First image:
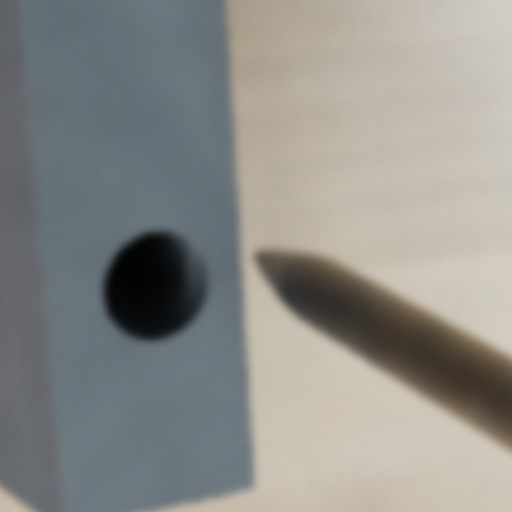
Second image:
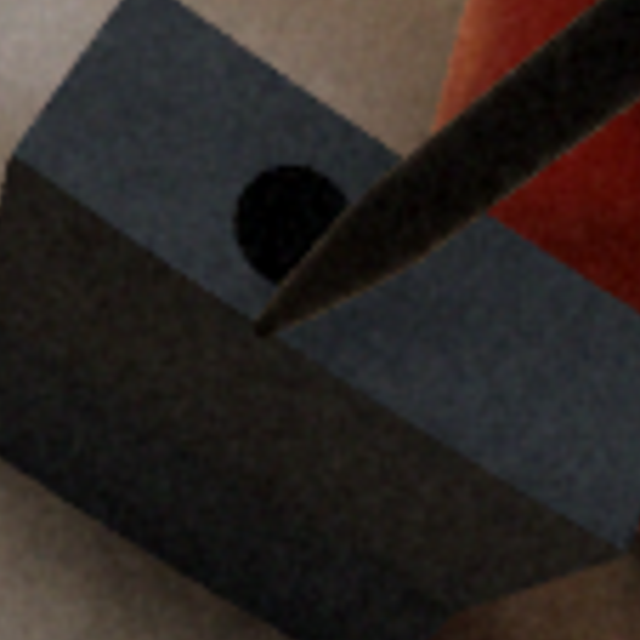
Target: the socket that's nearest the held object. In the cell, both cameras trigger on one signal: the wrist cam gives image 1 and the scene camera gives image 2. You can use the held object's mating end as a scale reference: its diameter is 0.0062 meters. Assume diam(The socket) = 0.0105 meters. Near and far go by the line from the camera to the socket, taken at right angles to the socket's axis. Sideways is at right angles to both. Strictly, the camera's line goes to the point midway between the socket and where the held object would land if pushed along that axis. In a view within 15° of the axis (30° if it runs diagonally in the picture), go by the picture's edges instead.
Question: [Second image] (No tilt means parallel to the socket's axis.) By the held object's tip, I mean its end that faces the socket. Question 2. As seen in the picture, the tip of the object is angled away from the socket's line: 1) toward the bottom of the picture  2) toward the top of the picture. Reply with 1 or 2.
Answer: 1
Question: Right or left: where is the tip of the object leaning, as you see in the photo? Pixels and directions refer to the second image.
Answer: left
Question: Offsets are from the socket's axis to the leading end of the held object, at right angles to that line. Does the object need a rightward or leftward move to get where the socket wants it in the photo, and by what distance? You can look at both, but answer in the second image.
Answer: Rightward, 2 mm
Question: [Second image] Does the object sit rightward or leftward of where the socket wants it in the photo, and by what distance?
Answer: Leftward, 2 mm
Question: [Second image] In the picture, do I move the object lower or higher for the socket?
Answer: Move it higher in the picture.
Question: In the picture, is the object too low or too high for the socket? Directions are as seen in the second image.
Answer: It's too low in the picture.
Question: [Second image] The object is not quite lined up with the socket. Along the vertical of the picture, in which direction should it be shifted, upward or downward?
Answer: Upward
